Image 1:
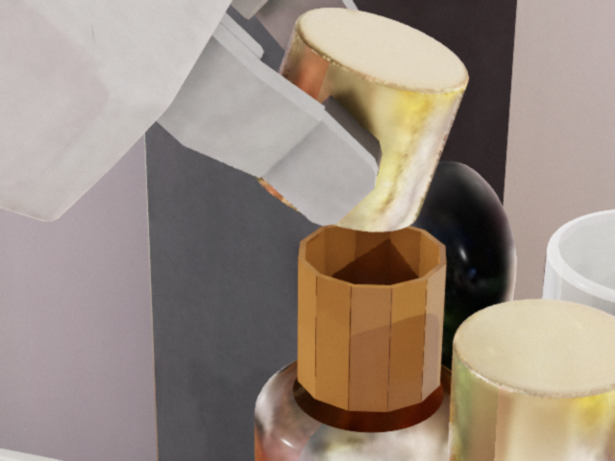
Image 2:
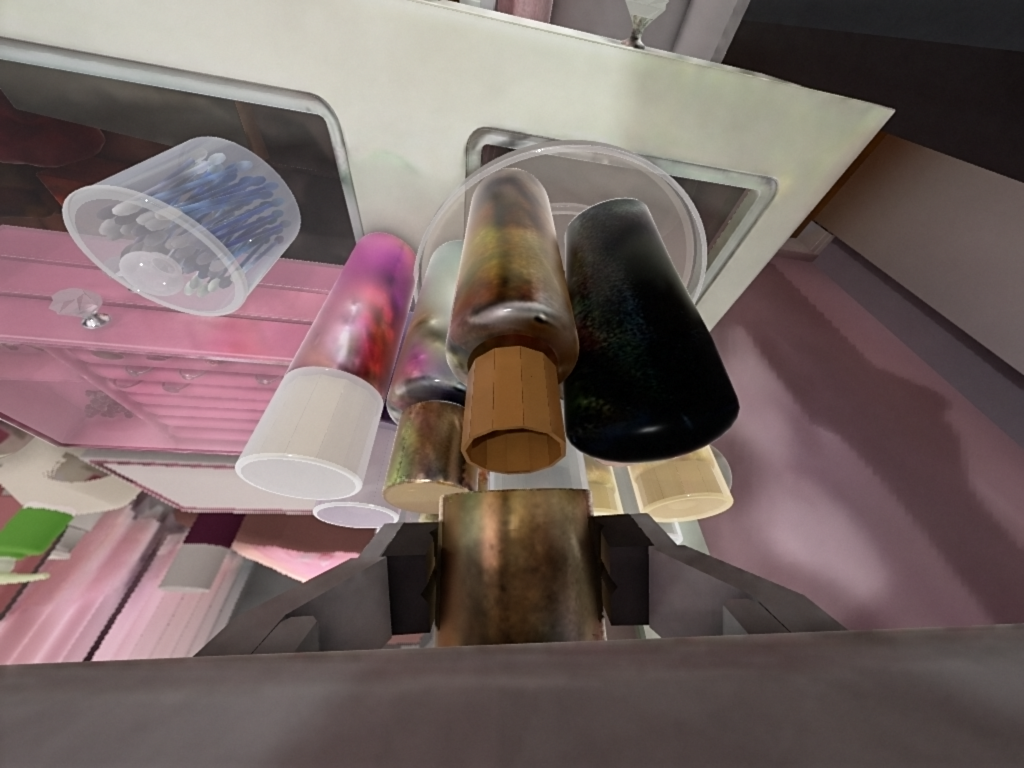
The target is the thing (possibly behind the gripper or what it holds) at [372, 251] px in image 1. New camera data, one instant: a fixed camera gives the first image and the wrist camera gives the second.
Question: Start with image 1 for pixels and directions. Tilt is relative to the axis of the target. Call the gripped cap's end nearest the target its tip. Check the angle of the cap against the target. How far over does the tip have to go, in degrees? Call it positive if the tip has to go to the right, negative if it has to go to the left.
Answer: +16.8°
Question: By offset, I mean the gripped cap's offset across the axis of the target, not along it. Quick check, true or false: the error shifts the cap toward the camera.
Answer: False
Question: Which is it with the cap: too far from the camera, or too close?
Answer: Too far from the camera, 0.9 mm.
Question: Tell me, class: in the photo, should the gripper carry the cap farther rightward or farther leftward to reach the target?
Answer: It should carry it farther rightward.
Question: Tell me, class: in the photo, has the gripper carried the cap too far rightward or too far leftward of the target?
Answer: It has carried it too far leftward.
